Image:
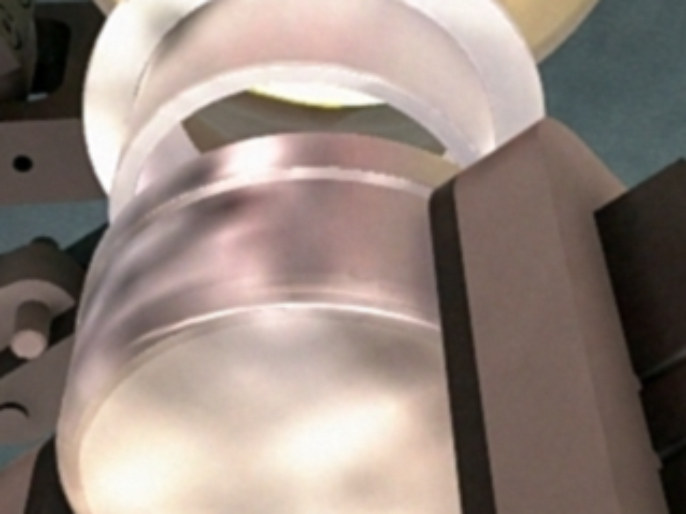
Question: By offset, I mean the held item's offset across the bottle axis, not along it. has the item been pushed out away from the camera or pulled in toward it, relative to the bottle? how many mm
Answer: pushed out away from the camera, 1 mm
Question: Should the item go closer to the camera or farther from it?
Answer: Closer
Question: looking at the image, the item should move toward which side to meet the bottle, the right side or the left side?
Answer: the left side
